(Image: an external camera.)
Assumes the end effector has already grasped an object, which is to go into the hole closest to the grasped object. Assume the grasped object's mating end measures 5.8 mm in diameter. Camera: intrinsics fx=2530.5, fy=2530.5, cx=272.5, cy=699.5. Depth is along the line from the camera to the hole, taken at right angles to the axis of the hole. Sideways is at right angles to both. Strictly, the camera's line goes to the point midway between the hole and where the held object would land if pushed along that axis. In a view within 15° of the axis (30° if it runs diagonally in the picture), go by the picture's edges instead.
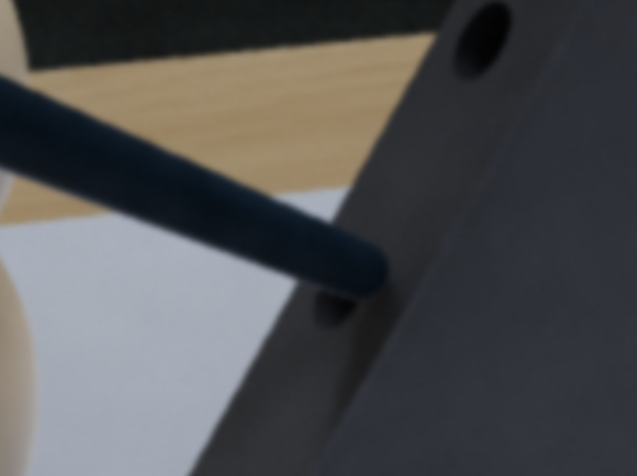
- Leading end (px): (381, 279)
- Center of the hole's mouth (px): (339, 292)
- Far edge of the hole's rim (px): (320, 282)
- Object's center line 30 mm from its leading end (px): (39, 139)
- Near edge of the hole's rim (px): (358, 301)
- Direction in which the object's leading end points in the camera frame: [0.80, 0.22, 0.56]
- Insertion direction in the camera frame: [0.79, 0.30, 0.53]
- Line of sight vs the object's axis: 56.6 degrees
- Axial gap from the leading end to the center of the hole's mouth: 0.6 mm
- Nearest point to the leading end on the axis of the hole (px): (333, 289)
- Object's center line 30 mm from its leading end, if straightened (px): (44, 107)

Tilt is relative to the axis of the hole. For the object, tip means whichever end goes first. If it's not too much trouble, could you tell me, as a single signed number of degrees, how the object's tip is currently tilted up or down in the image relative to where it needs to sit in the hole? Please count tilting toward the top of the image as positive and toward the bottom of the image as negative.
+4.0°

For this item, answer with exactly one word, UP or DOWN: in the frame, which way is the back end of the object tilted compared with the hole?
DOWN

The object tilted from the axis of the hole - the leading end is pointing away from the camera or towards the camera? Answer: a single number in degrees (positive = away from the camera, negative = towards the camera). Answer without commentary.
+2.8

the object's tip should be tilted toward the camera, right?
yes

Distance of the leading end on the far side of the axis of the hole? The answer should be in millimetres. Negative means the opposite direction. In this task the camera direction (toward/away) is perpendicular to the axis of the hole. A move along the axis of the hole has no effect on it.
-5.8

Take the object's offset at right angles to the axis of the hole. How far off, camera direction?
5.8 mm too close to the camera.
